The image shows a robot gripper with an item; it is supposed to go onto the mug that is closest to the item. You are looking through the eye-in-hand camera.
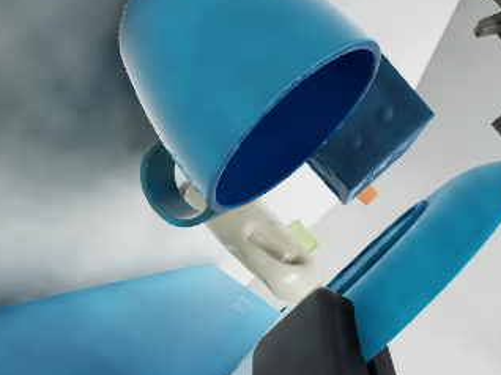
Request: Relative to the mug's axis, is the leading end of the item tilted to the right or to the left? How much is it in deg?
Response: Left, 2°
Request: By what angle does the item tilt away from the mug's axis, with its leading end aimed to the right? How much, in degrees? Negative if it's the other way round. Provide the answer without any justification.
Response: -2
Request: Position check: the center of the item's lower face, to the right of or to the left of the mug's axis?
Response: Left
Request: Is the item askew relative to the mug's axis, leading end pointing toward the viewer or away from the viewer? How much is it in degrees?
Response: Away, 1°
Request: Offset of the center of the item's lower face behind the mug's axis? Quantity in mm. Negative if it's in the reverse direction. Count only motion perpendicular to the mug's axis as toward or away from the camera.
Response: 5
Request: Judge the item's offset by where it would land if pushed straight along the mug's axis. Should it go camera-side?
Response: Yes.
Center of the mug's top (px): (299, 137)
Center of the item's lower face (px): (353, 264)
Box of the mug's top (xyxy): [208, 43, 382, 213]
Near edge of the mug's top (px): (276, 98)
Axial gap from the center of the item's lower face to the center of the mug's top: 35 mm
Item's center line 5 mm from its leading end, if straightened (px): (365, 277)
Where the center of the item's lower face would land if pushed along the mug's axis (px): (269, 172)
